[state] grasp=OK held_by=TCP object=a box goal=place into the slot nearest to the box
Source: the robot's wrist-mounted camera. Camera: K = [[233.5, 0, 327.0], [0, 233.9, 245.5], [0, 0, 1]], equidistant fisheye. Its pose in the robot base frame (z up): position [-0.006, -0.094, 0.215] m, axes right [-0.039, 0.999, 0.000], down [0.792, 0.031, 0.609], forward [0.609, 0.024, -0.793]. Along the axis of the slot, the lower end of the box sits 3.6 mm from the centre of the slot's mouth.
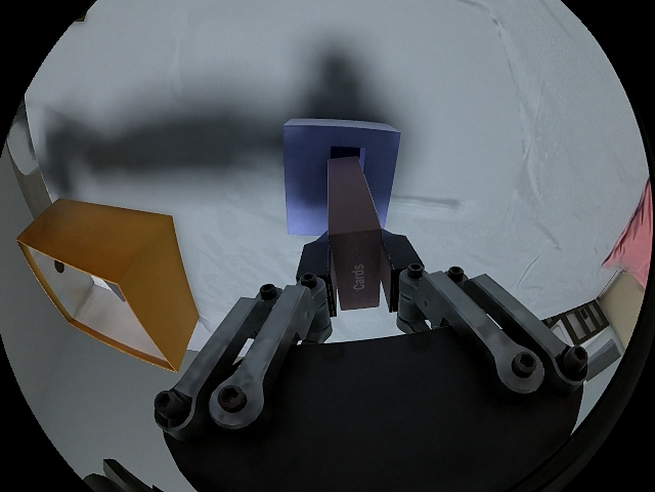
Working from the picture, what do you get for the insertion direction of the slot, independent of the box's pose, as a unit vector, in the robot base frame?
[0.00, 0.00, -1.00]

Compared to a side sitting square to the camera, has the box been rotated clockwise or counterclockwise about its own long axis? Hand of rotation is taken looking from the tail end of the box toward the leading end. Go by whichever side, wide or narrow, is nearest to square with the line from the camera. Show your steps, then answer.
Across its leading end, its midline runs from (332, 191) to (360, 188)
Square to the camera, that would run from (332, 192) to (360, 188)
So it's rolled about 2° clockwise
Final answer: Clockwise

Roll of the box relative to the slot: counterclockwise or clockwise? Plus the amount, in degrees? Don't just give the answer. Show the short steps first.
Across its leading end, its midline runs from (332, 191) to (360, 188)
Matched to the slot, that would run from (331, 189) to (360, 191)
So it's rolled about 10° counterclockwise
Final answer: Counterclockwise, 10°

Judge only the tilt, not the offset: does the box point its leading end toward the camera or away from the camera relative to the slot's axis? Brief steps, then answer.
If it were straight, the box would be seen about 24° from end-on
It's seen about 27° from end-on
Its tail end leans 27 - 24 = 3° away from the camera, so its leading end points toward the camera
Final answer: Toward

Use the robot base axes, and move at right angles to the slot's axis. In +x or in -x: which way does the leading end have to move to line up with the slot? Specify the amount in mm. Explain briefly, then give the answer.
Move right ≈ 0.5 mm, along [-0.23, 0.97, 0.00]
Move away from the camera ≈ -4.6 mm, along [0.97, 0.23, 0.00]
x: 0.5 × -0.23 + -4.6 × 0.97 = -4.6 mm
Final answer: -x, 4.6 mm

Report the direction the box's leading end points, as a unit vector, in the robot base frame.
[-0.06, 0.00, -1.00]

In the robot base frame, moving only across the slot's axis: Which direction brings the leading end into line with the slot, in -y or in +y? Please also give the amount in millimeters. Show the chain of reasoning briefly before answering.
Move right ≈ 0.5 mm, along [-0.23, 0.97, 0.00]
Move away from the camera ≈ -4.6 mm, along [0.97, 0.23, 0.00]
y: 0.5 × 0.97 + -4.6 × 0.23 = -0.6 mm
Final answer: -y, 0.6 mm

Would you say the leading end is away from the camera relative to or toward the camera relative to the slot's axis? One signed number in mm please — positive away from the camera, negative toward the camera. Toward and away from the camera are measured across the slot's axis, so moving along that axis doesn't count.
4.6

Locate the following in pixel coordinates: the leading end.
(346, 190)

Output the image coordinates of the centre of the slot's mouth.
(345, 183)

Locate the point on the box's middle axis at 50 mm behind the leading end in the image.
(351, 228)

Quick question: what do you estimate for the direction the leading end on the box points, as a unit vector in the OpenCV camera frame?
[0.00, -0.65, 0.76]

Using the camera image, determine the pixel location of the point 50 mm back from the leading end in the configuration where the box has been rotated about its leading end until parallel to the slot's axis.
(351, 224)

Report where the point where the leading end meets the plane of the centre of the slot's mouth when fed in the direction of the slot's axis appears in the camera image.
(345, 188)

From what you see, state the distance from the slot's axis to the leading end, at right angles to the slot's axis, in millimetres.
4.6 mm
